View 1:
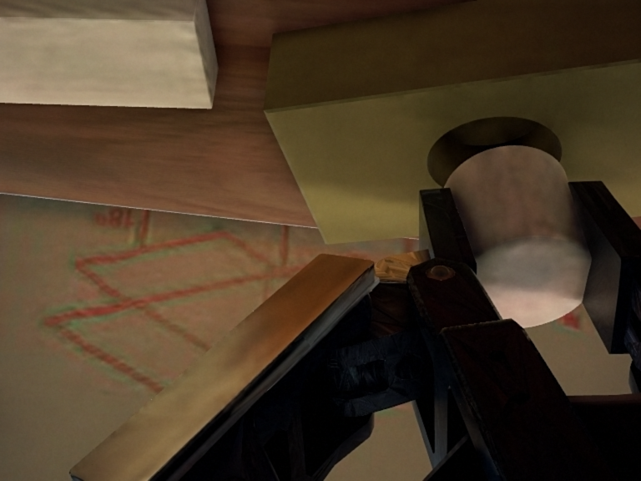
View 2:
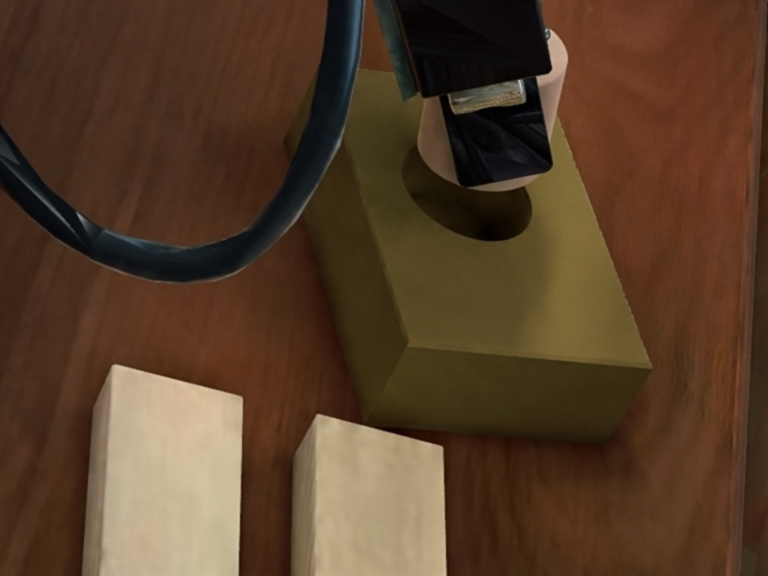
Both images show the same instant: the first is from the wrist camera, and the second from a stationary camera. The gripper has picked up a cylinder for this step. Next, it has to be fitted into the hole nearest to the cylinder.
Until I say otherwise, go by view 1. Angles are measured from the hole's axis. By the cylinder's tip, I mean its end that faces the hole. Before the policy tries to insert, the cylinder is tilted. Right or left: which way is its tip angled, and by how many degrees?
Left, 5.6 degrees

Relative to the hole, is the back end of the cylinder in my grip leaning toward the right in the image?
Yes

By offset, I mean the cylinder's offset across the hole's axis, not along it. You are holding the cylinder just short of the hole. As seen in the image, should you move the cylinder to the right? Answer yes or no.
No

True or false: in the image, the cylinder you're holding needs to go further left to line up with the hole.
True

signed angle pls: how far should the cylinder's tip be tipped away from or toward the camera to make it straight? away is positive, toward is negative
-12.2°

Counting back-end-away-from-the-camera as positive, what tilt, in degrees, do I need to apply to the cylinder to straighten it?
12.2 degrees

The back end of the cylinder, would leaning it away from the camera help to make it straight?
Yes
